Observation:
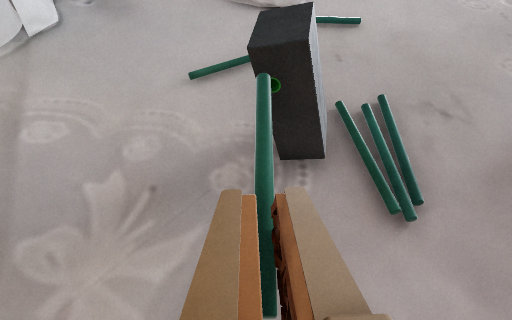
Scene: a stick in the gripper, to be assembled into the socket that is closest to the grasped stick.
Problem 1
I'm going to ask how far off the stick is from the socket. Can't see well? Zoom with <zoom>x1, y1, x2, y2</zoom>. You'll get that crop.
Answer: <zoom>190, 0, 350, 160</zoom>
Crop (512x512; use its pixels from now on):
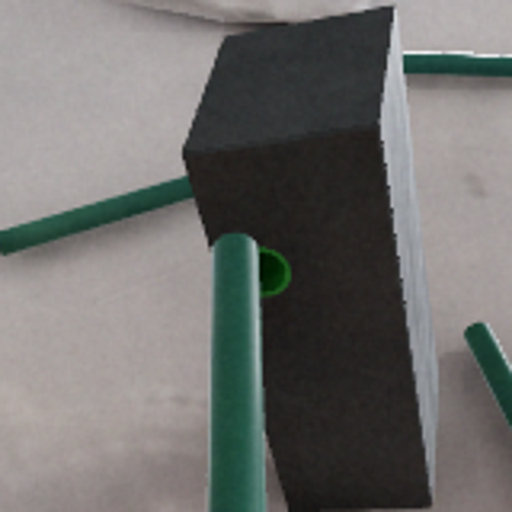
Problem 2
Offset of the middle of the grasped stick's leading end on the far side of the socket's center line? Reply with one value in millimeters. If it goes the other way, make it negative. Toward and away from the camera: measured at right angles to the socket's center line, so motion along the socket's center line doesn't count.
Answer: -12.1
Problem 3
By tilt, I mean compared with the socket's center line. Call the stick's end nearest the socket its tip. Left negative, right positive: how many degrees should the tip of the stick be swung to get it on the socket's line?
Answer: 10°
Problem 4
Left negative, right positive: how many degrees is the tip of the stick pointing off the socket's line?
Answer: -10°
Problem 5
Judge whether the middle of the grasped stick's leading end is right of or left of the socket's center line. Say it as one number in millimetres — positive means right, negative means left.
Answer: -3.7
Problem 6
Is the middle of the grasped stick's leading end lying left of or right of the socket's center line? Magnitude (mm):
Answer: Left, 3.7 mm
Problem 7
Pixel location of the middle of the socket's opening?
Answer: [262, 272]
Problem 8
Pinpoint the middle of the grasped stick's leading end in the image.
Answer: [235, 249]
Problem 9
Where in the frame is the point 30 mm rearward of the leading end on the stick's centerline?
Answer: [236, 459]
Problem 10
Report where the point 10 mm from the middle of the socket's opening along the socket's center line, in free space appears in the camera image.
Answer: [250, 323]
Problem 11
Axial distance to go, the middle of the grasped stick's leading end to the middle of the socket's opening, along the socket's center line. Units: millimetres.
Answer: 13.3 mm
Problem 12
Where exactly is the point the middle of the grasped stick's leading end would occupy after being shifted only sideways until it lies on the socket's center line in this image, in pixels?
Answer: [245, 341]
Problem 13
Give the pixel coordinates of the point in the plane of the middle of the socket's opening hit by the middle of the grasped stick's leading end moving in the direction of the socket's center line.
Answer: [253, 182]
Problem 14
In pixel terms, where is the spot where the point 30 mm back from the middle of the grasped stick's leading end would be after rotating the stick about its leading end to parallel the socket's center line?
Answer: [180, 450]
